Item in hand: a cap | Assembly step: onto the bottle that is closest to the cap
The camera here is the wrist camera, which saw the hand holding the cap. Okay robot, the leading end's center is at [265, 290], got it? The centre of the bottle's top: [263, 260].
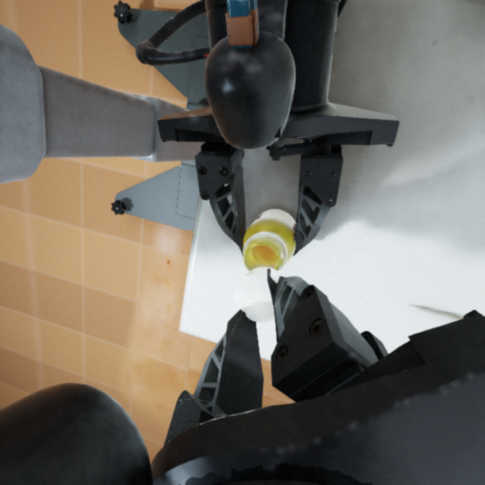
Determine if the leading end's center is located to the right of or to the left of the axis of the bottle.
Right

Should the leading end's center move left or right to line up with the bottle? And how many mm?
8.1 mm left

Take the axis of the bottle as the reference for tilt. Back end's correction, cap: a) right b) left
a

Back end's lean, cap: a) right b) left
b

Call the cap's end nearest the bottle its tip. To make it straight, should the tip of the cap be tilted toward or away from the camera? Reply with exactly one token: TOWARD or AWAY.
TOWARD

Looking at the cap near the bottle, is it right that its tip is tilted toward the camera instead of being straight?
No

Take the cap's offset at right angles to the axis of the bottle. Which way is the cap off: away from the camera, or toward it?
away

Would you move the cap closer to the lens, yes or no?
Yes

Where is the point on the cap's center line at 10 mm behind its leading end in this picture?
[261, 295]

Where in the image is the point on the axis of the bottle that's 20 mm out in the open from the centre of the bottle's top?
[257, 272]

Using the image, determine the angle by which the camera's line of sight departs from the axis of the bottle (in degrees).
23

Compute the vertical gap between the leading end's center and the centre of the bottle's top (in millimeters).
10.6

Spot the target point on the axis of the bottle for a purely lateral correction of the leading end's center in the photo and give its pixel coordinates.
[260, 266]

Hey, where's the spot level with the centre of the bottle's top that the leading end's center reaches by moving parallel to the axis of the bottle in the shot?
[267, 283]
